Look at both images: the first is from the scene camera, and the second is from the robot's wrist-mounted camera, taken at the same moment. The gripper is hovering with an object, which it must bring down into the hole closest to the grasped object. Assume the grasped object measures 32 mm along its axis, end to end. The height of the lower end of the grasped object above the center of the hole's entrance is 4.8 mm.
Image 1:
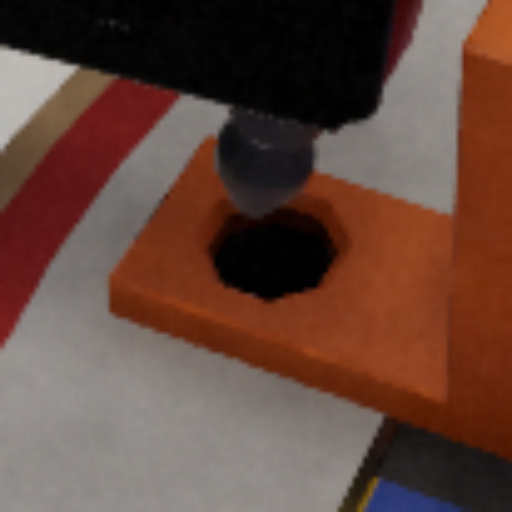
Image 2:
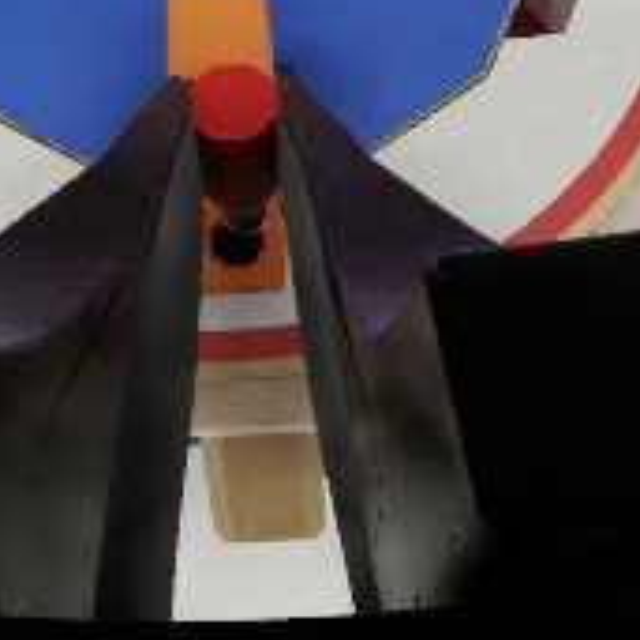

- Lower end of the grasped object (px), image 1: [251, 203]
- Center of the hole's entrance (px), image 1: [272, 240]
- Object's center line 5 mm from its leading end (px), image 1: [267, 146]
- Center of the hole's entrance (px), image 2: [235, 238]
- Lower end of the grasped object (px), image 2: [248, 230]
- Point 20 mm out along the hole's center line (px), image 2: [225, 191]
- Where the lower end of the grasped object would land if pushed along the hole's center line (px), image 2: [250, 240]
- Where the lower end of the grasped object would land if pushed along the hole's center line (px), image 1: [252, 262]
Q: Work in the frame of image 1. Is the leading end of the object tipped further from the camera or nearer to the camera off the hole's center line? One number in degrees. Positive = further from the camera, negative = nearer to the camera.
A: 5.0
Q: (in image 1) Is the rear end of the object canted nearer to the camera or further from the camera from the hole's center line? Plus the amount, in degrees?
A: Nearer, 5.0°
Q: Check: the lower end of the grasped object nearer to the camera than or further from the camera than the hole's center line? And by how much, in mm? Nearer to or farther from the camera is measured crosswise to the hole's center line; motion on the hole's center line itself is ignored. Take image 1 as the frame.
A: Nearer, 1.8 mm
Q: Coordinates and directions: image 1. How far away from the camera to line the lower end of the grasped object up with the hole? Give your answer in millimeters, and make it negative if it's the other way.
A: 1.8
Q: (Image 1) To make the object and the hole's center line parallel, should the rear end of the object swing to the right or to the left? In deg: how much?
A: Left, 10.8°
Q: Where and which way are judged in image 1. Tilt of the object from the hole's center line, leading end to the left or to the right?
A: Left
